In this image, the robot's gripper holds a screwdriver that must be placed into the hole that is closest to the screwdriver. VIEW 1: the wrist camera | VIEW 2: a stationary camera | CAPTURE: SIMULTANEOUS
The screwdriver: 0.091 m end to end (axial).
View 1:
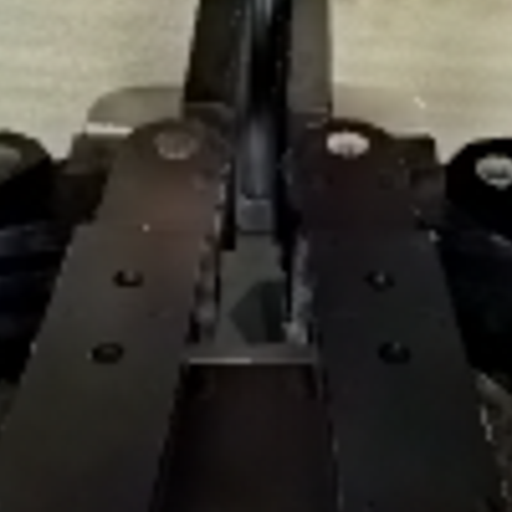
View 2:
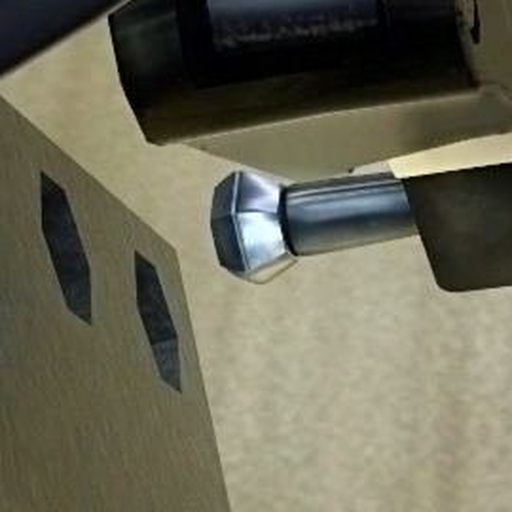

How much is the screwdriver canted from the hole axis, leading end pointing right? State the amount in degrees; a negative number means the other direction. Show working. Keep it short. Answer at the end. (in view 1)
Leading end at (258, 222)
30 mm back along its center line: (263, 70)
If it were straight, that would be at (234, 72)
The difference has a component of 28.6 px right
At about 6.66 px/mm, that's 28.6 / 6.66 = 4.3 mm
Its back end leans asin(4.3 / 30) = 8° that way, so its leading end points left
Final answer: -8
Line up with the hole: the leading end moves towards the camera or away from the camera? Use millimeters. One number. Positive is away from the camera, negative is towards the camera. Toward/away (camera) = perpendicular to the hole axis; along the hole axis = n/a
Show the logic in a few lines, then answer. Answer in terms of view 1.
View 1: leading end at (258, 222), hole at (278, 310)
View 2: leading end at (221, 232), hole at (66, 248)
Let g be the gap along the axis, d the offset away from view 1's camera, and s the offset to the right in view 1
s ≈ -0.9 mm
In view 1 it looks 14.4 mm out along the axis: 0.7 g + 0.72 d = 14.4
In view 2 it looks 15.7 mm out along the axis: 0.97 g + 0.18 d - 0.14 s = 15.7
Solving: g = 15.1 mm, d = 5.4 mm
Final answer: -5.4
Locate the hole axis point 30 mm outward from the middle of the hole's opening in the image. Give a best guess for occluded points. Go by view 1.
(256, 171)
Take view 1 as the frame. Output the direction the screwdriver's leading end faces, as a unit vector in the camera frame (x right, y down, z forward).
[-0.07, 0.86, 0.50]
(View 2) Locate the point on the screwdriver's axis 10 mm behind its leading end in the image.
(314, 217)
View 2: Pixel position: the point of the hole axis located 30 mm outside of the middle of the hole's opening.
(347, 170)
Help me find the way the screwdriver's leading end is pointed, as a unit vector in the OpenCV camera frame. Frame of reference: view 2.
[-0.95, 0.15, 0.27]
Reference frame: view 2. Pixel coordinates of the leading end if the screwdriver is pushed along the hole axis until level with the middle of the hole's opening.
(83, 270)
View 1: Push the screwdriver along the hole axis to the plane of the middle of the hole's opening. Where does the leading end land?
(269, 287)
